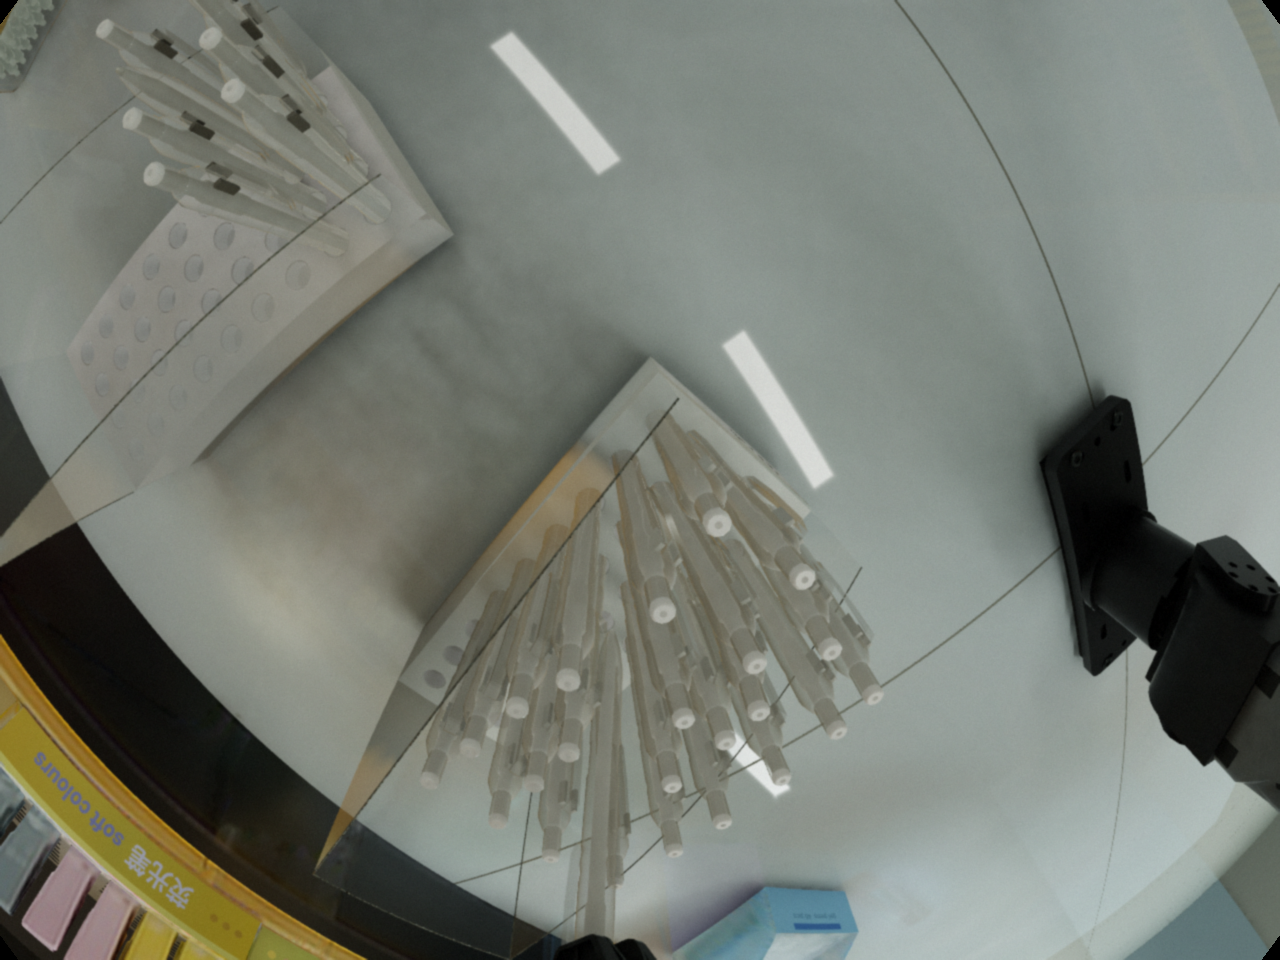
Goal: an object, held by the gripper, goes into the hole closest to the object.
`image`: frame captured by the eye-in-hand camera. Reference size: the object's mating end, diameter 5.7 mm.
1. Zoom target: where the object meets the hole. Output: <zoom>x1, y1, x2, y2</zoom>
<zoom>560, 590, 680, 710</zoom>
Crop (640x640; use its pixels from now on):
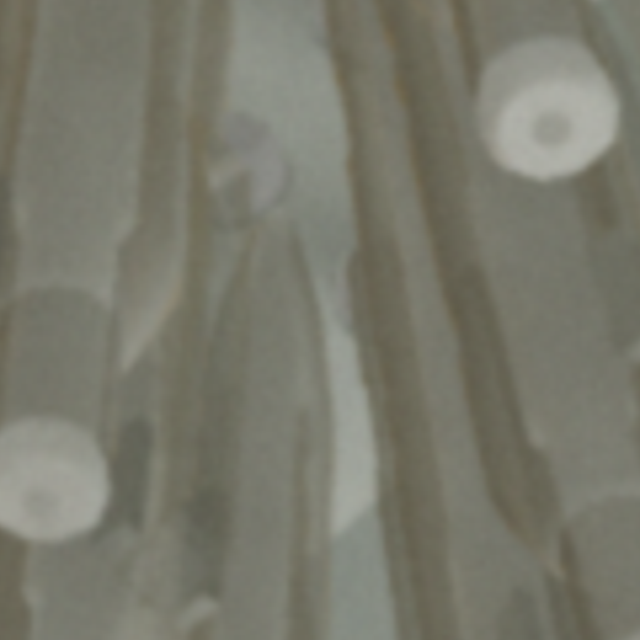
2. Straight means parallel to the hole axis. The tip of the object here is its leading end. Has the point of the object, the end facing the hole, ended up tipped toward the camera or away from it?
Toward the camera
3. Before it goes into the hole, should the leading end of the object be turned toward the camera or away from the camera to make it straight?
away
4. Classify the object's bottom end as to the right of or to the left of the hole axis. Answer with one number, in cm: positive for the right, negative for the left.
0.41
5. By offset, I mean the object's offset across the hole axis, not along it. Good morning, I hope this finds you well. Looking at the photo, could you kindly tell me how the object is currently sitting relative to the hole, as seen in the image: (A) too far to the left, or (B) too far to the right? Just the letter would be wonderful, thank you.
B
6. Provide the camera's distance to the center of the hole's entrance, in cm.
20.9 cm
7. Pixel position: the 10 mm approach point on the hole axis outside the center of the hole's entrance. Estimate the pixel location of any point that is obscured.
(216, 252)
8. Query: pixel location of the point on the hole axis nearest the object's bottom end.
(216, 260)
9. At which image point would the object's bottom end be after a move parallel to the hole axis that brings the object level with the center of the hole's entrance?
(276, 122)
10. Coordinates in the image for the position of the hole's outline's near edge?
(219, 115)
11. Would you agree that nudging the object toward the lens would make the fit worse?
Yes
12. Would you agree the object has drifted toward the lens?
Yes
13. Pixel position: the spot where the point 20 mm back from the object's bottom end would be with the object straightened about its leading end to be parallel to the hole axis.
(277, 391)
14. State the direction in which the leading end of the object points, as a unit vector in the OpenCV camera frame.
[0.01, -0.47, 0.88]
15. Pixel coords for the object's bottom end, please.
(276, 209)
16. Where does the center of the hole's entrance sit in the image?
(218, 172)
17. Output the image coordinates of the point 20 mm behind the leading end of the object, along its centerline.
(262, 428)
